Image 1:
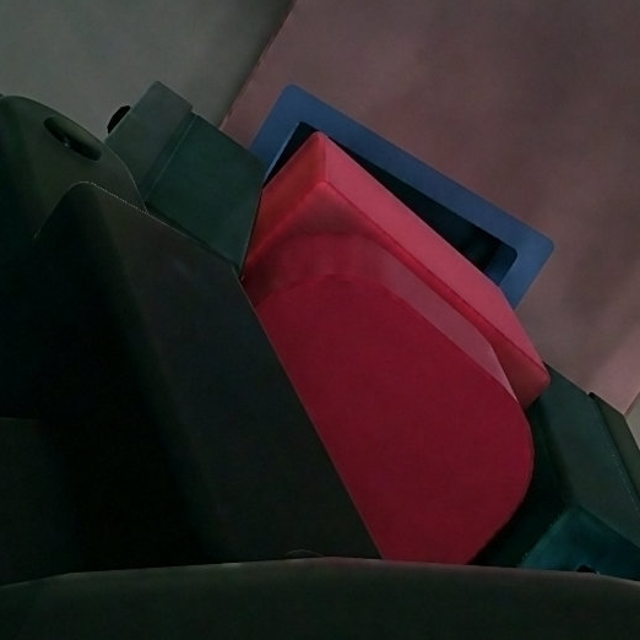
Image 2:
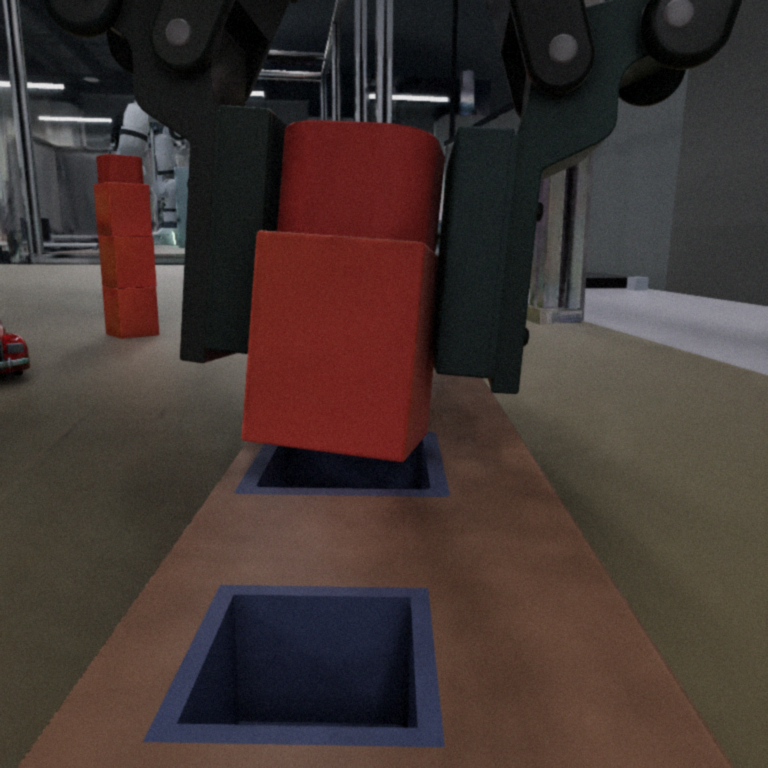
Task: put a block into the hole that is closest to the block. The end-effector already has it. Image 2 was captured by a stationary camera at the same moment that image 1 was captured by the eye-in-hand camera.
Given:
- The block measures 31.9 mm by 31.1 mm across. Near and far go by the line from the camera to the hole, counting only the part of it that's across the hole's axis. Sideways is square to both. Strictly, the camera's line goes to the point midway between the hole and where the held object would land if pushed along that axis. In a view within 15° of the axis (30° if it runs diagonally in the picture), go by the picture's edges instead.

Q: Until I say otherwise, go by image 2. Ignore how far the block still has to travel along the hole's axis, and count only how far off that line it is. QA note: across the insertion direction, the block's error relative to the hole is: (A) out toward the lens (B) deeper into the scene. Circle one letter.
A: A

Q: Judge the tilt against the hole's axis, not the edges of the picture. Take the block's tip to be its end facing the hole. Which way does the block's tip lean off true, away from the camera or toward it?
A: Toward

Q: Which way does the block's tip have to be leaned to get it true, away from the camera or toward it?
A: Away

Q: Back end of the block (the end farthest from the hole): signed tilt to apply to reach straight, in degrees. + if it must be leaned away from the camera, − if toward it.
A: -7°

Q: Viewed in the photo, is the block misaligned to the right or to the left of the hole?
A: Left

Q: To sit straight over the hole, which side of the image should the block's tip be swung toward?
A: Right

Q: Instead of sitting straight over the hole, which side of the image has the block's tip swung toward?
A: Left

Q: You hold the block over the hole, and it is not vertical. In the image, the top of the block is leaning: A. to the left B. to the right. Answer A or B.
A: B
